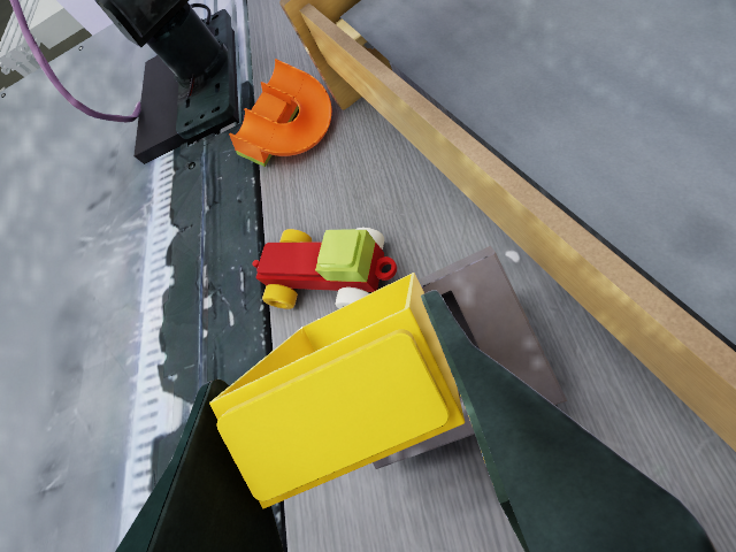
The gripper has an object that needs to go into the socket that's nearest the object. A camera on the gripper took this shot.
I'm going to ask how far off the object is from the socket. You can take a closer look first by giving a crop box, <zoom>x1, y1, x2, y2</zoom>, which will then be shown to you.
<zoom>160, 140, 550, 530</zoom>
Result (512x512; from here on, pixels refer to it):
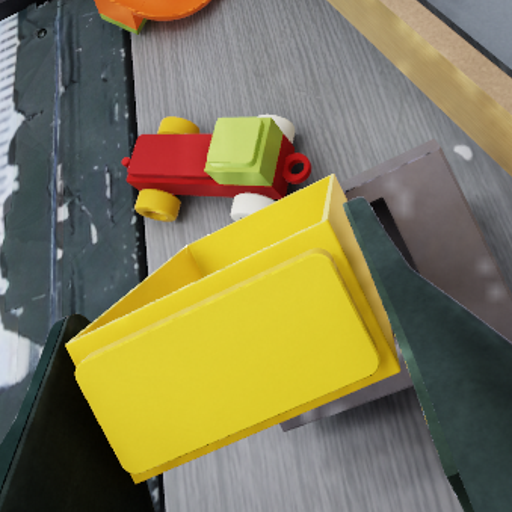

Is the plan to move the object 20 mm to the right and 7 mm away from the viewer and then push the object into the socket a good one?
No. Tilt the object's back end 6.6° away from the viewer, pivoting on its leading end. Then make that move, and push it straight in.
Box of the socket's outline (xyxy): [229, 196, 426, 346]
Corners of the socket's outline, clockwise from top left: (229,266), (382,196), (426,284), (272,346)
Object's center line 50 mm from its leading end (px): (258,290)
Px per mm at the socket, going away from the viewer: 2.4
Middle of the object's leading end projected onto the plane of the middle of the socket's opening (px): (282,241)
